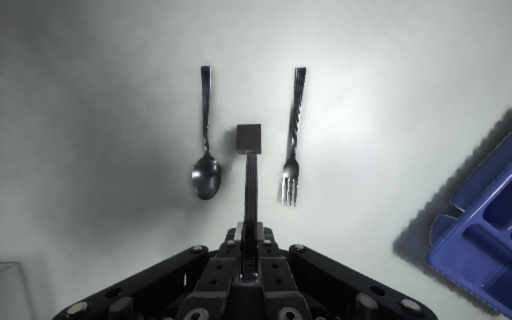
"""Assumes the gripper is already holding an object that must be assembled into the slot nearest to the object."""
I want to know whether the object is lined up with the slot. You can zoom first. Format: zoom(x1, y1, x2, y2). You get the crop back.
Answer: zoom(200, 110, 300, 210)
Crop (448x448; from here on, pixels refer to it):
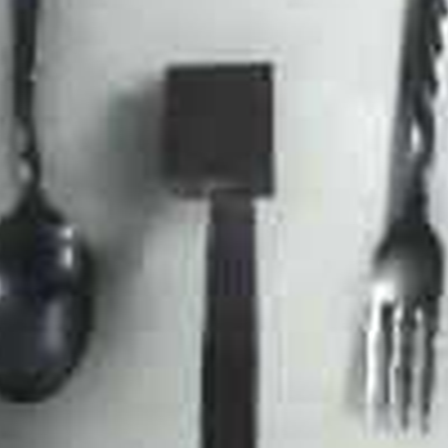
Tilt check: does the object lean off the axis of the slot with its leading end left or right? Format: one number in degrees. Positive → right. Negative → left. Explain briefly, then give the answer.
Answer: Leading end at (231,193)
50 mm back along its center line: (229,357)
If it were straight, that would be at (230,382)
The difference has a component of 1.6 px left
At about 4.24 px/mm, that's 1.6 / 4.24 = 0.4 mm
Its back end leans asin(0.4 / 50) = 0° that way
So: 0
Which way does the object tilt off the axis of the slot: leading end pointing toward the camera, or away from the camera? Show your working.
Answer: If it were straight, the object would be seen about 69° from end-on
It's seen about 48° from end-on
Its back end leans 69 - 48 = 21° toward the camera, so its leading end points away from the camera
So: away
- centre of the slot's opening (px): (230,186)
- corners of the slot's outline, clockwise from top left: (203,182), (257,181), (258,190), (205,191)
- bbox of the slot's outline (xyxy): [203, 181, 258, 191]
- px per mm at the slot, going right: 3.7
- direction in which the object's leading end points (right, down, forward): [0.00, -0.76, 0.64]
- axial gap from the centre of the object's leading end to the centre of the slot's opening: 2.0 mm
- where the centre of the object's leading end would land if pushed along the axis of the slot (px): (231,186)
